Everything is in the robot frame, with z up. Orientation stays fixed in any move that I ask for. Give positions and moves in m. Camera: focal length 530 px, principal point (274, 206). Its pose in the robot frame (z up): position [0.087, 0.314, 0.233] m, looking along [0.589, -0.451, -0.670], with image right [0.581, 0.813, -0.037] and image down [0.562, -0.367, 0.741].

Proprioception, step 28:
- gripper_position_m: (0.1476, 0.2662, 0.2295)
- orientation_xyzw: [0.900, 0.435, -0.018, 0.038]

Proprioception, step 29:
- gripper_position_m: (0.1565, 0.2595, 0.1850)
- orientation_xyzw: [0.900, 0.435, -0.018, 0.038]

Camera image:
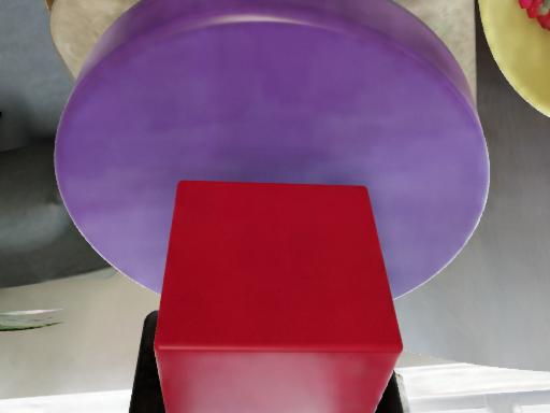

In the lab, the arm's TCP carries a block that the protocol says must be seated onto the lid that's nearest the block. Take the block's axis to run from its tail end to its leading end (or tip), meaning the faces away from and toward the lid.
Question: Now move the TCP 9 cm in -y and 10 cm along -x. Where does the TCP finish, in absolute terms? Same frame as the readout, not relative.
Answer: (0.0565, 0.1695, 0.1850)
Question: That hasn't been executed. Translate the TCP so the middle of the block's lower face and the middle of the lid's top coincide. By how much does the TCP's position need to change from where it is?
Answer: (0.0016, -0.0007, -0.0217)
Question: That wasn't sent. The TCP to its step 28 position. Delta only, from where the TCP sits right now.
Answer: (-0.0089, 0.0067, 0.0445)
